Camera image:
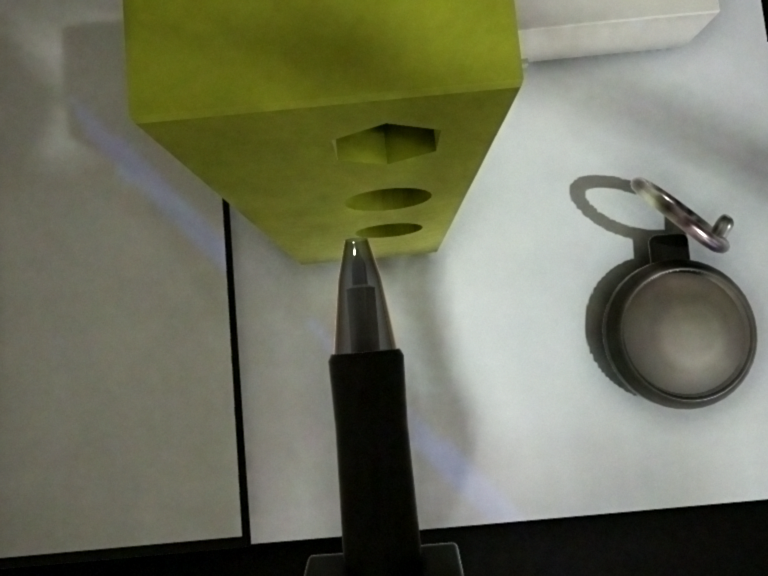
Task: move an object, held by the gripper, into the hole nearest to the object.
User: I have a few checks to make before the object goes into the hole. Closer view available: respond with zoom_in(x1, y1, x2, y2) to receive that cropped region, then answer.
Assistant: zoom_in(90, 10, 550, 470)
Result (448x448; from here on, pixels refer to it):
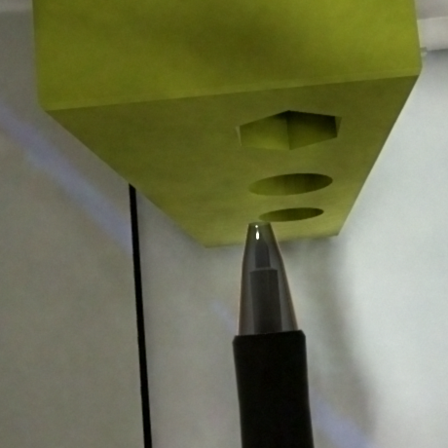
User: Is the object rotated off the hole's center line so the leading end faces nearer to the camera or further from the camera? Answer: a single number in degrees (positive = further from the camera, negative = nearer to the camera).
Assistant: 0
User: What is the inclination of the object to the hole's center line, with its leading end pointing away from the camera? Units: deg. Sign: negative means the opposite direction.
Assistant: 0
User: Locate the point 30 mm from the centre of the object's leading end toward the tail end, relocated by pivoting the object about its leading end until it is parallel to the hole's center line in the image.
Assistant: (277, 419)
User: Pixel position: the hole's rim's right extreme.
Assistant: (332, 181)
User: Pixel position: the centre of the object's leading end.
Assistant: (259, 223)
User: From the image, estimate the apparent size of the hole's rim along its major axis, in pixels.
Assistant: 86 px
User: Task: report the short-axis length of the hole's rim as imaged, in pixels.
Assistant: 21 px
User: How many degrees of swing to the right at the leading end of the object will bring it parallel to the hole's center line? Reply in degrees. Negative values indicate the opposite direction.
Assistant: 0
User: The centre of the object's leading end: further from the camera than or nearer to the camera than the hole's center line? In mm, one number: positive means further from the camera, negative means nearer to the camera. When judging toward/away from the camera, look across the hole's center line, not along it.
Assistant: 3.4
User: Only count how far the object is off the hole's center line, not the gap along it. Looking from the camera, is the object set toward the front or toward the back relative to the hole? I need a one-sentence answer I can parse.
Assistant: It is set toward the back.
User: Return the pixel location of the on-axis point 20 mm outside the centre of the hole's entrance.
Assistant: (303, 317)
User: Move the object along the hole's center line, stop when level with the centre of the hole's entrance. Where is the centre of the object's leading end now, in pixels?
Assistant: (256, 193)
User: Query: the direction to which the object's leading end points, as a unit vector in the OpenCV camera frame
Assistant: [-0.09, -0.99, 0.09]
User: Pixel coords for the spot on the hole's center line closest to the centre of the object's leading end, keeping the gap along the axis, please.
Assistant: (293, 216)
